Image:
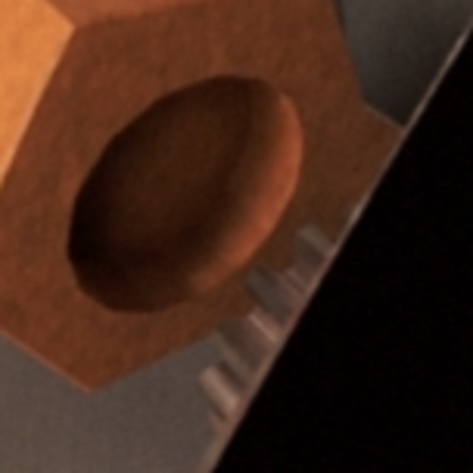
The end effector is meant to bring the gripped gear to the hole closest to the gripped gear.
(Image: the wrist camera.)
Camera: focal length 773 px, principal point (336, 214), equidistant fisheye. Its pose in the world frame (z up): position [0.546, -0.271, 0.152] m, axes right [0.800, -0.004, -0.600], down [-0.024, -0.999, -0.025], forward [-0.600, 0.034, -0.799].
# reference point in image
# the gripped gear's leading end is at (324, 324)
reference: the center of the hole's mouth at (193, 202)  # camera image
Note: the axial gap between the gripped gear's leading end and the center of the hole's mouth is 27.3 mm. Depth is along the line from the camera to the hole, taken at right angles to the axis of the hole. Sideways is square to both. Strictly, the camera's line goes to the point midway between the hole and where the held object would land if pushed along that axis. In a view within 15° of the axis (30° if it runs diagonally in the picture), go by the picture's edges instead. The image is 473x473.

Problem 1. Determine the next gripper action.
Tilt the gripped gear's back end 4.6° to the far side, pivoting on its leading end. Shift the gripped gear 6.1 mm to the near side. Then guide it straight in.
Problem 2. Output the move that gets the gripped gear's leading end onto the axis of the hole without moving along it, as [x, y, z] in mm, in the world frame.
[1.5, 2.1, 5.6]
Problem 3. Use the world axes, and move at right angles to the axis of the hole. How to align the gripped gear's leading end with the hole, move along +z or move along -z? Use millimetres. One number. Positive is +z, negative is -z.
5.6
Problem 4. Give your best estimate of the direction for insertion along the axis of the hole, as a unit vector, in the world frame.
[-0.82, 0.57, 0.00]
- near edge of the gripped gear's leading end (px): (258, 261)
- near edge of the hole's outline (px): (119, 129)
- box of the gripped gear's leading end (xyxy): [195, 196, 434, 434]
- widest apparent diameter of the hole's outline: 282 px
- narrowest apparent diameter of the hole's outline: 180 px
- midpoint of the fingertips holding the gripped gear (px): (410, 381)
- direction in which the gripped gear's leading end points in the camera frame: [-0.62, -0.52, 0.58]
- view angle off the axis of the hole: 50.8°
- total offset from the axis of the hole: 6.1 mm
